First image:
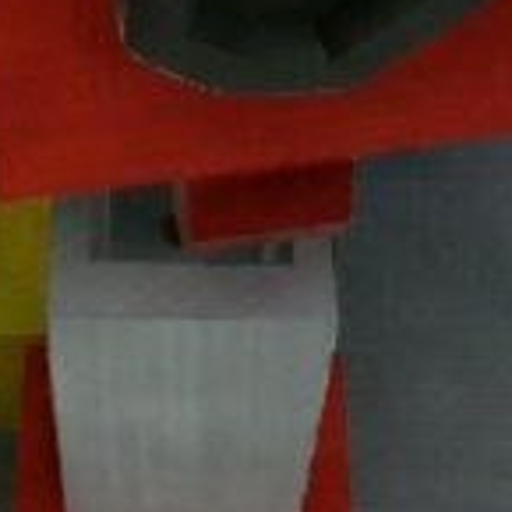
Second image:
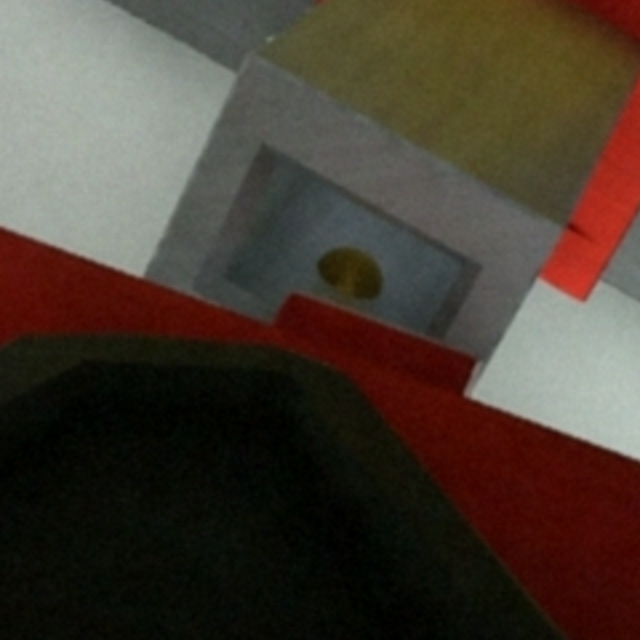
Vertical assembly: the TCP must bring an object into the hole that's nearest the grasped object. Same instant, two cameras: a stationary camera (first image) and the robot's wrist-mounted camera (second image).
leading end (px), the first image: (256, 224)
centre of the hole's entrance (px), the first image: (189, 204)
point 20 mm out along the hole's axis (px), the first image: (196, 25)
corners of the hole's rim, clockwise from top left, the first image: (100, 151), (281, 152), (285, 260), (95, 258)
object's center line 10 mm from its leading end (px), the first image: (265, 140)
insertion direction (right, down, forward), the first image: [0.11, 0.55, 0.83]
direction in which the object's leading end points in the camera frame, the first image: [0.10, 0.56, 0.82]
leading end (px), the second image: (385, 350)
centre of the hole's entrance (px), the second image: (334, 278)
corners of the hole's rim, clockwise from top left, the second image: (267, 153), (471, 269), (398, 399), (201, 286)
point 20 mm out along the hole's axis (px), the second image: (214, 428)
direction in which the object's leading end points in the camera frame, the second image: [0.17, -0.30, 0.94]
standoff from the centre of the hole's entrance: 0.6 mm
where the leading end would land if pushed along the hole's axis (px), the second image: (388, 346)
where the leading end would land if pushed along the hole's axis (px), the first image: (255, 228)
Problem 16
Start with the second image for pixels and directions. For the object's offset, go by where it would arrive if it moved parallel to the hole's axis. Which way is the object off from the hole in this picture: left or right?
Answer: right
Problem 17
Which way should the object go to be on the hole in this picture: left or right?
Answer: left
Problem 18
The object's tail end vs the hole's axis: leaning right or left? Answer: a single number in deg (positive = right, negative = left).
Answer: 1
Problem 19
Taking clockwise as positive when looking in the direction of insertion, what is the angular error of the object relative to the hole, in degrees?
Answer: -11°
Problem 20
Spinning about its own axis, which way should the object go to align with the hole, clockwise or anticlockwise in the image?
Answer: It should go clockwise.
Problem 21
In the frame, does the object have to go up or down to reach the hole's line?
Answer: It has to go up in the frame.
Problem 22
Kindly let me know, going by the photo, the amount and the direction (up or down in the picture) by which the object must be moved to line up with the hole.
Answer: Up, 4.4 mm
